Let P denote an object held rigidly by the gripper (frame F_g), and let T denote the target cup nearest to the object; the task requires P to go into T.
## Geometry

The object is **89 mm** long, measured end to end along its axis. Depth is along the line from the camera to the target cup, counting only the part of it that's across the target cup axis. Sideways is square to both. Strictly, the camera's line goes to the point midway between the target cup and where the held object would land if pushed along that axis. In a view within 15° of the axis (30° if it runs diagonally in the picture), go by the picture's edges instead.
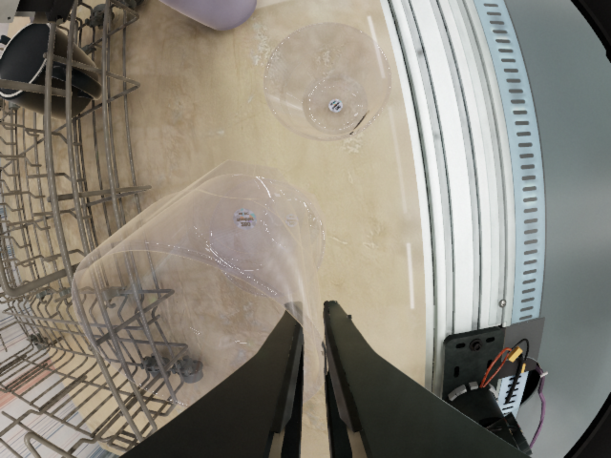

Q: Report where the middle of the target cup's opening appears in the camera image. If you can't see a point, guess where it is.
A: (263, 240)

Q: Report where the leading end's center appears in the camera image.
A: (246, 216)

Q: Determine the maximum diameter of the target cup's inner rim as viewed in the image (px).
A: 115 px

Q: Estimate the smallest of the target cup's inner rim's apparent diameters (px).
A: 106 px

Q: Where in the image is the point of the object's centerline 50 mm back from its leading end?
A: (219, 277)

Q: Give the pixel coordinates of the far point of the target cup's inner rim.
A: (219, 265)

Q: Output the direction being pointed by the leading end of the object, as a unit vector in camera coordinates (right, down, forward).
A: [0.04, -0.51, 0.86]

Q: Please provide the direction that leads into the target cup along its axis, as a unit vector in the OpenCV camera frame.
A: [0.18, -0.19, 0.97]

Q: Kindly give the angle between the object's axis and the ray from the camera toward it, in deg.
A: 31°

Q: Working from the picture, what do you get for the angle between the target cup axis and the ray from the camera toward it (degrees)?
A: 22°

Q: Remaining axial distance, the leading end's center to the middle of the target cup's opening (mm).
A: 40.5 mm

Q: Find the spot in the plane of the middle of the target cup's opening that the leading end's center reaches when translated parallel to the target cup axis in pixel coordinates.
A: (268, 207)

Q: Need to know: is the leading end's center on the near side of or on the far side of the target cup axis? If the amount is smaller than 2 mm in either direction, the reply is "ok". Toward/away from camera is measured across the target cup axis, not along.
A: near side

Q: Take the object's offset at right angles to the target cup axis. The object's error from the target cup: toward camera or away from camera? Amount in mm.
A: Toward camera, 14.8 mm.

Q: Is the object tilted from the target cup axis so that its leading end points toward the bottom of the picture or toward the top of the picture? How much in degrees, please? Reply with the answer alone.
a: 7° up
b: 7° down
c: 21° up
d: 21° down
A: c
